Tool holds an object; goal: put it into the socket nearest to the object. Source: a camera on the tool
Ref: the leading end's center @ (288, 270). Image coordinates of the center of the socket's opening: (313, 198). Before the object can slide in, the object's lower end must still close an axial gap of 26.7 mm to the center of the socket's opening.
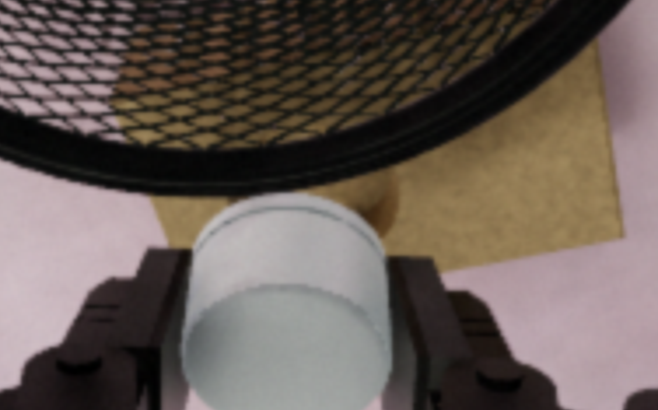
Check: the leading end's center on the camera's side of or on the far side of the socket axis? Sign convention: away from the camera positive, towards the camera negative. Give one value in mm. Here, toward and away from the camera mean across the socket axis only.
-5.9
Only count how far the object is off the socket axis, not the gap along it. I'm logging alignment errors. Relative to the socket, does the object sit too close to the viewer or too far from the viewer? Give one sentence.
It sits too close to the viewer.
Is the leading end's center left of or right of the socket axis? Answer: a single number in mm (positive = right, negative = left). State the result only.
-3.9
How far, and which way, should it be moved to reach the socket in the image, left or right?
3.9 mm right
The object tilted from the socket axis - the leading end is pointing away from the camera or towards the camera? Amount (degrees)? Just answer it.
Towards, 2 degrees
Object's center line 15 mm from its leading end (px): (286, 342)
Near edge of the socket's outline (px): (315, 125)
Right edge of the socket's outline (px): (400, 200)
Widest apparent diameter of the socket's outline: 173 px
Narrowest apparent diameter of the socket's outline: 140 px
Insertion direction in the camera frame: [0.03, -0.51, 0.86]
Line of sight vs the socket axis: 36 degrees
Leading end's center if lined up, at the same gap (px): (313, 300)
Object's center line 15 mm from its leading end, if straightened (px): (286, 339)
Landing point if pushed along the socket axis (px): (292, 170)
